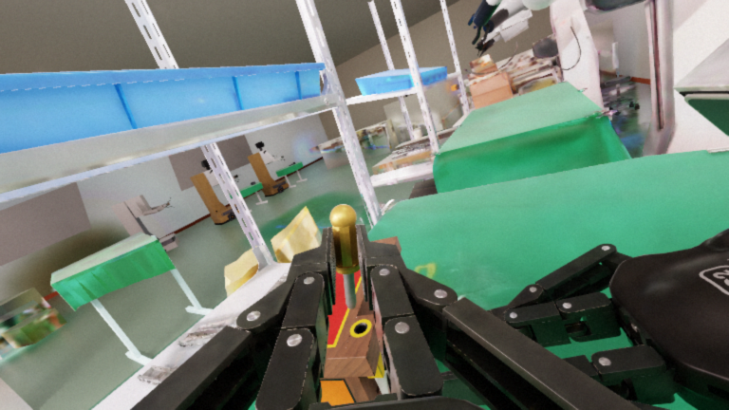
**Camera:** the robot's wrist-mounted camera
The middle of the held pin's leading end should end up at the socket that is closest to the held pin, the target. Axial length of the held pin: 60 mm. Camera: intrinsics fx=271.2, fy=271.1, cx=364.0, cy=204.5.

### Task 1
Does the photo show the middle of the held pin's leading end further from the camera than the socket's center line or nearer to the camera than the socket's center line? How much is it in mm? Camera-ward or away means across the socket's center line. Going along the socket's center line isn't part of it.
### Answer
further, 3.4 mm
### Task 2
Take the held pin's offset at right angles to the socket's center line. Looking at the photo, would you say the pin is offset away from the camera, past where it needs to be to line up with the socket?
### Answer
Yes
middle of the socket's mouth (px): (360, 328)
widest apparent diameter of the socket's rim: 13 px
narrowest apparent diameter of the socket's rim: 9 px
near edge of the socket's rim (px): (362, 332)
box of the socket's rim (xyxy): [354, 323, 366, 333]
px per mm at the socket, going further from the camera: 1.2
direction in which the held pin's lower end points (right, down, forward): [0.07, 0.97, 0.23]
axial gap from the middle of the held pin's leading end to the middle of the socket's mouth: 12.5 mm
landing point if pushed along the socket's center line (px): (359, 324)
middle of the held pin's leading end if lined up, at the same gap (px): (353, 310)
